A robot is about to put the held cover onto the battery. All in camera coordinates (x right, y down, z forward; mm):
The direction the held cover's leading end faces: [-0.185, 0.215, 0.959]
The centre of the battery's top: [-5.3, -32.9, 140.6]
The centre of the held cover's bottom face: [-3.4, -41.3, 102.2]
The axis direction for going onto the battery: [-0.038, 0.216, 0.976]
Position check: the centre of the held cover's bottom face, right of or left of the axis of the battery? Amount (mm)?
0.4 mm right
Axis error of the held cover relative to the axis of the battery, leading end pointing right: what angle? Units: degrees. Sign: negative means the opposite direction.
-8
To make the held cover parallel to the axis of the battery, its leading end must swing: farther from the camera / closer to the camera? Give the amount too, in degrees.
0°
